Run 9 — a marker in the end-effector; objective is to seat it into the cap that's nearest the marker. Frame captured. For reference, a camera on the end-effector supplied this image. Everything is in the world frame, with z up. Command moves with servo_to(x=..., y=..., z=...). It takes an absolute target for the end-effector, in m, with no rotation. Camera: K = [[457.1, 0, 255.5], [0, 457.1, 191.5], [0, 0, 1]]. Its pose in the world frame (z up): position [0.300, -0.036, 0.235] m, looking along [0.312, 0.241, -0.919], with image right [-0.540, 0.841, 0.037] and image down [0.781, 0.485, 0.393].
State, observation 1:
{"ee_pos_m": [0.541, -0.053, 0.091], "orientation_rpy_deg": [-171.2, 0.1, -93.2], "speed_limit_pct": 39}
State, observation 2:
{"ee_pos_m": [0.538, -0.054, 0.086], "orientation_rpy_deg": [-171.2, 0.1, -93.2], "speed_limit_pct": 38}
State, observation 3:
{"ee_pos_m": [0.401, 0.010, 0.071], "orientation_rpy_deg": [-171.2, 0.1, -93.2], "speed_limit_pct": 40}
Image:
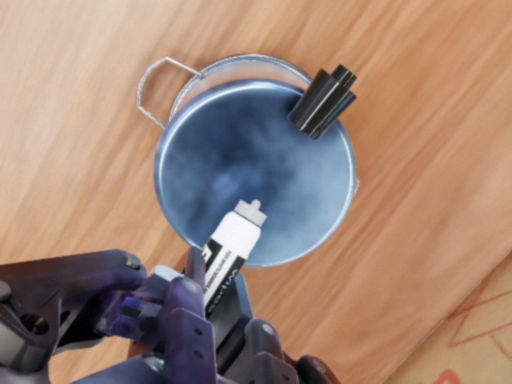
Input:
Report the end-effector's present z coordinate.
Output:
0.071 m
